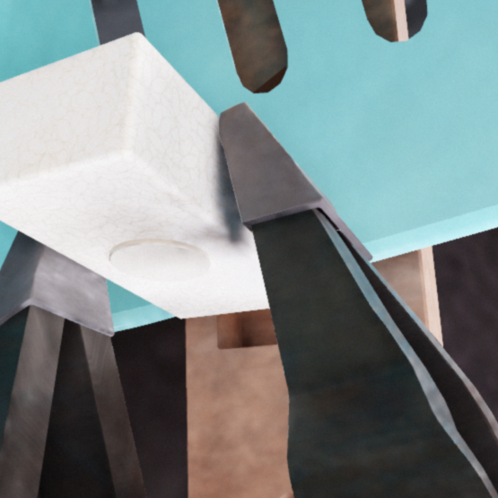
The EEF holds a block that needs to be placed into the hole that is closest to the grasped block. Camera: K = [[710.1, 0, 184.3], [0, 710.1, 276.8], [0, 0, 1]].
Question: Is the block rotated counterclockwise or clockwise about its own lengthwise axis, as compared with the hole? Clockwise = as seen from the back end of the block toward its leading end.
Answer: Clockwise
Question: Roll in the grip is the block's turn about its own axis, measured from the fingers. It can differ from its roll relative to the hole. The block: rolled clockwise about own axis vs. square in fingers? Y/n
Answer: Yes
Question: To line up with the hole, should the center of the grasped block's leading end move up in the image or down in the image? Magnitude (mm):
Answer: Down, 3.5 mm
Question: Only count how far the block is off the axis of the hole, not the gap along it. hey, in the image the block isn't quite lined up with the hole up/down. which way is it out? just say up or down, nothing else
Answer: up
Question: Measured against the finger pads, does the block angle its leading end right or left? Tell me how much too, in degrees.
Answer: Right, 1 degree
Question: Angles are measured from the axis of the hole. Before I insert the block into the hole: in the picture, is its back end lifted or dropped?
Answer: Lifted
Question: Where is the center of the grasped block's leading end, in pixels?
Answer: (244, 269)
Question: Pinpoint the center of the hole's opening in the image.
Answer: (279, 302)
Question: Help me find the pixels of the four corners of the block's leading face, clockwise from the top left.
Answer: (185, 238), (313, 215), (313, 304), (179, 320)
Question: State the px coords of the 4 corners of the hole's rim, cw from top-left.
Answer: (215, 269), (343, 252), (349, 338), (217, 349)
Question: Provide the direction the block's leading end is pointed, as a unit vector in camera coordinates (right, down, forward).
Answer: [0.51, 0.33, 0.79]
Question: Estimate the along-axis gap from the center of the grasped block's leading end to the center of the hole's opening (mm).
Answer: 20.4 mm
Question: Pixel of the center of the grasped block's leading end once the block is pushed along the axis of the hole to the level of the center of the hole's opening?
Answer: (272, 289)
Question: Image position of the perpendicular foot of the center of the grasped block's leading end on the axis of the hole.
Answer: (252, 283)
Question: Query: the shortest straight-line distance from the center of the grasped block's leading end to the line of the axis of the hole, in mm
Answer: 3.9 mm
